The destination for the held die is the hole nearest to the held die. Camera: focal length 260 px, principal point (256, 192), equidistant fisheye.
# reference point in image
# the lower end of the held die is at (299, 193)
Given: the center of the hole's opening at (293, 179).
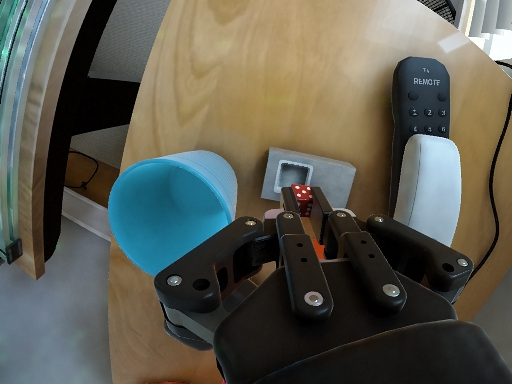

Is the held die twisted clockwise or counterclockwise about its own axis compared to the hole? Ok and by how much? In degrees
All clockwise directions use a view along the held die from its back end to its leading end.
1.6 deg counterclockwise
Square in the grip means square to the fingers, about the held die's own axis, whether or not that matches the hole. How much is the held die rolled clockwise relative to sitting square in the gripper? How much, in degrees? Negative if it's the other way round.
6.8
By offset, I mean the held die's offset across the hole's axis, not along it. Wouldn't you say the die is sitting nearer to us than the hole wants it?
No
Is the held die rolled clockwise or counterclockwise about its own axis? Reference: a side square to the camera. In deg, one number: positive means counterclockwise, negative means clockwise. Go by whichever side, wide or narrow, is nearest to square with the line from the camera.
-21.7
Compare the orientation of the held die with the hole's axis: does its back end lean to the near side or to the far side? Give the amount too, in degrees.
21.4 deg to the far side
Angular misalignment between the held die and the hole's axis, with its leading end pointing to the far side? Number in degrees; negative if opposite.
-21.4
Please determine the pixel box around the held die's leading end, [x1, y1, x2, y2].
[286, 183, 313, 202]
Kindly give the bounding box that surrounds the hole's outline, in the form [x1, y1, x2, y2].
[276, 162, 310, 195]
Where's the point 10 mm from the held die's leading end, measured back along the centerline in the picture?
(301, 203)
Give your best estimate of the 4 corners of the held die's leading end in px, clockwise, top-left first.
(291, 183), (313, 185), (307, 202), (286, 200)
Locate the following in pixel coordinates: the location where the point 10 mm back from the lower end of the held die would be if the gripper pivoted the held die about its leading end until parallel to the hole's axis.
(301, 198)
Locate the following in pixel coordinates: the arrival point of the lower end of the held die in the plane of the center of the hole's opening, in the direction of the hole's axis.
(297, 185)
